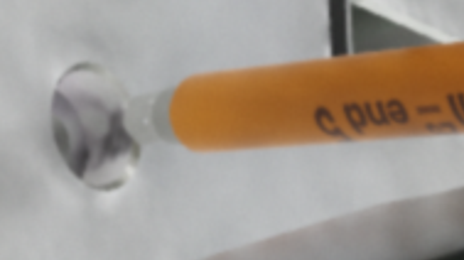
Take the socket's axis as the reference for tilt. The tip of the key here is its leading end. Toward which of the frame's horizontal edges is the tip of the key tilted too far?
Toward the top edge
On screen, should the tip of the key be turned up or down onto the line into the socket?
down
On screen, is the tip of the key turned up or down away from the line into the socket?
up
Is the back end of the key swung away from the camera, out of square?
No
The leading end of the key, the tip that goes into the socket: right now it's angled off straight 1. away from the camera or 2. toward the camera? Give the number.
1
